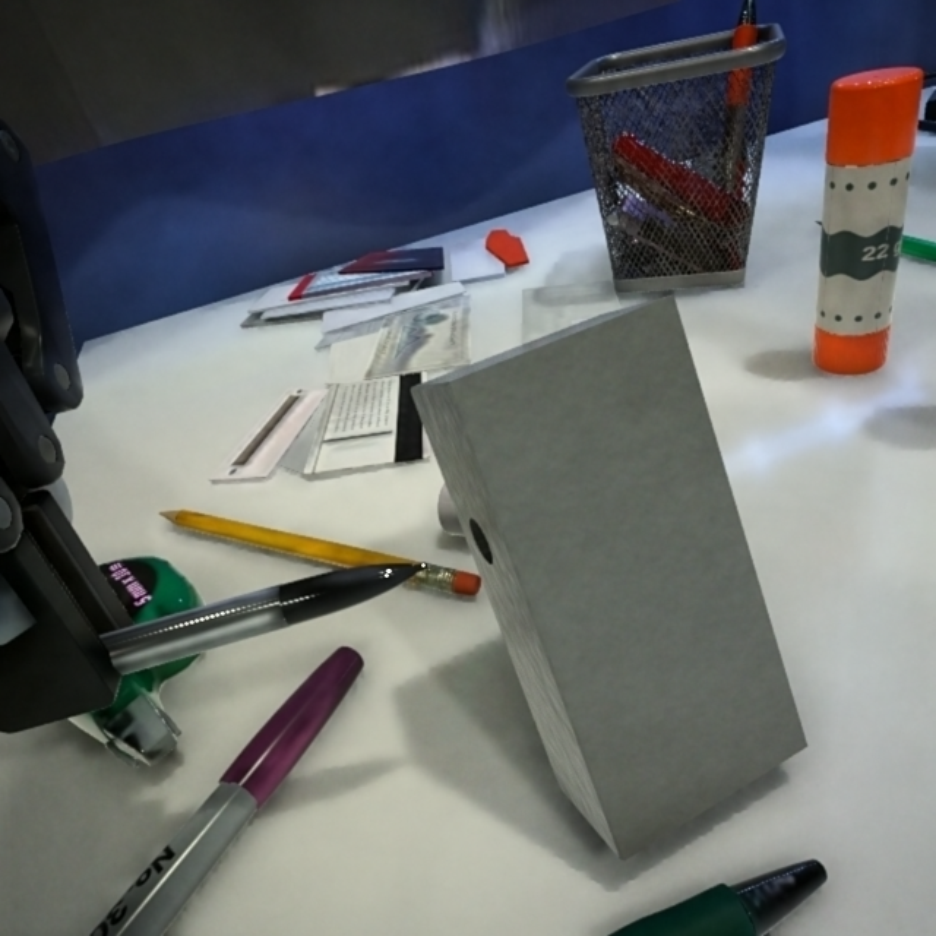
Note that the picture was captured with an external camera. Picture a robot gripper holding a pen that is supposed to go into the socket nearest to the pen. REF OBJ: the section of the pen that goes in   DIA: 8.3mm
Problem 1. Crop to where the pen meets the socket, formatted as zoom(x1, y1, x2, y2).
zoom(200, 400, 520, 720)
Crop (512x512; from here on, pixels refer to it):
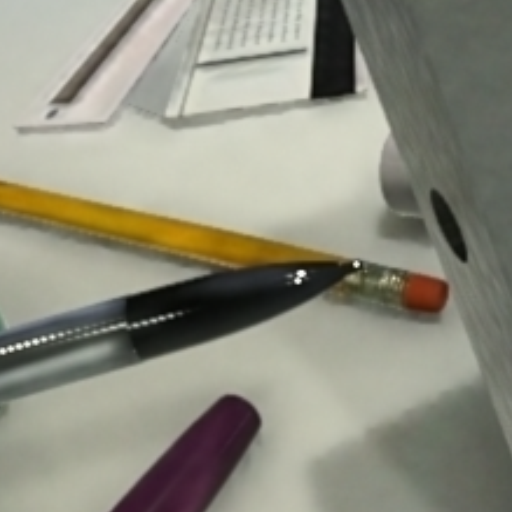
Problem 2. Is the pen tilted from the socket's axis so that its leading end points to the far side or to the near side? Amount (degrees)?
11° to the near side
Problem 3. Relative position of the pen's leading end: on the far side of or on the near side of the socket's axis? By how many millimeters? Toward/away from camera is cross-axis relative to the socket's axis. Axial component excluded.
6 mm to the far side
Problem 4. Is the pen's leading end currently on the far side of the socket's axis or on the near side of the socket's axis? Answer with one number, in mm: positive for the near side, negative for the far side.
-6
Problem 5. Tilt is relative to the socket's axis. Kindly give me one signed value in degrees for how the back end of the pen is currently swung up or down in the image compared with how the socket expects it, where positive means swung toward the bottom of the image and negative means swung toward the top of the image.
-9°
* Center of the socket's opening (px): x=448, y=225
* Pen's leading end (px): x=363, y=264
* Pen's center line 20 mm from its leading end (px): x=205, y=309
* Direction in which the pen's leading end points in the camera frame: [0.96, -0.26, 0.04]
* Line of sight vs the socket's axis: 77°
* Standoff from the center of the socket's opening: 11 mm
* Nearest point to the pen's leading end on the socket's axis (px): x=369, y=262
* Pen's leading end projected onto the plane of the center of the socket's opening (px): x=439, y=229
